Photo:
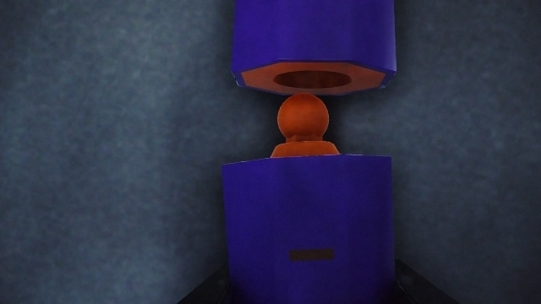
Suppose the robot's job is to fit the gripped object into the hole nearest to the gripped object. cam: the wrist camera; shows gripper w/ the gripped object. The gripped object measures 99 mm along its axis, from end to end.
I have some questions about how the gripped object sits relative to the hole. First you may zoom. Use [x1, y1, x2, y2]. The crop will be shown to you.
[210, 34, 480, 304]
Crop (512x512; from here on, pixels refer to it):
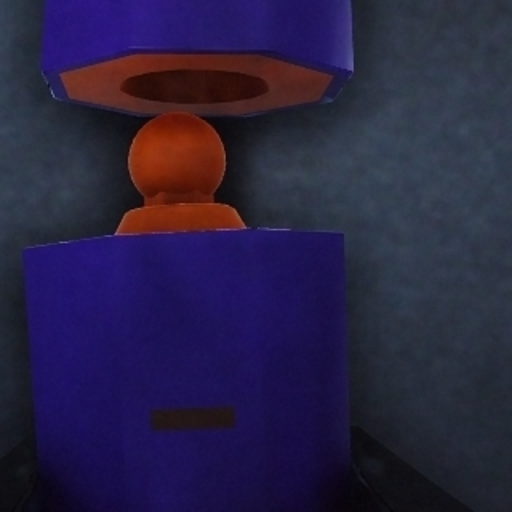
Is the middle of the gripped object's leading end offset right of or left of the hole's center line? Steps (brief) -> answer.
Leading end at [174, 113], hole at [194, 86]
Gap along the axis ≈ 3.4 mm
Pushed straight in, it lands at [174, 83]
Its miss has a component of 19.7 px left
Scale that way ≈ 8.77 px/mm
Offset = 19.7 / 8.77 = 2.2 mm
Final answer: left
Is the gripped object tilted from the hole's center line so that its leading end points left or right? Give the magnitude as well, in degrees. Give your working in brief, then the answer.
Leading end at [174, 113]
30 mm back along its center line: [188, 380]
If it were straight, that would be at [170, 380]
The difference has a component of 17.7 px right
At about 9.04 px/mm, that's 17.7 / 9.04 = 2.0 mm
Its rear end leans asin(2.0 / 30) = 4° that way, so its leading end points left
Final answer: left, 4°
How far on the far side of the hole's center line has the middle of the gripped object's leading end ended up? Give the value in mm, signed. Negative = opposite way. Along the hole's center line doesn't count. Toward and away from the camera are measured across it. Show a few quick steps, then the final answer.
Leading end at [174, 113], hole at [194, 86]
Gap along the axis ≈ 3.4 mm
Pushed straight in, it lands at [174, 83]
Its miss has a component of 2.9 px closer to the camera
Scale that way ≈ 1.89 px/mm
Offset = 2.9 / 1.89 = 1.5 mm
Final answer: -1.5
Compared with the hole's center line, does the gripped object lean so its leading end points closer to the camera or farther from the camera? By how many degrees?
0°
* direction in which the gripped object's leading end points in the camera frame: [-0.05, -0.99, 0.10]
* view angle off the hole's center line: 78°
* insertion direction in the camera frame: [0.02, -1.00, 0.09]
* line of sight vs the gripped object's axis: 79°
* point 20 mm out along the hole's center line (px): [192, 260]
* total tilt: 4°
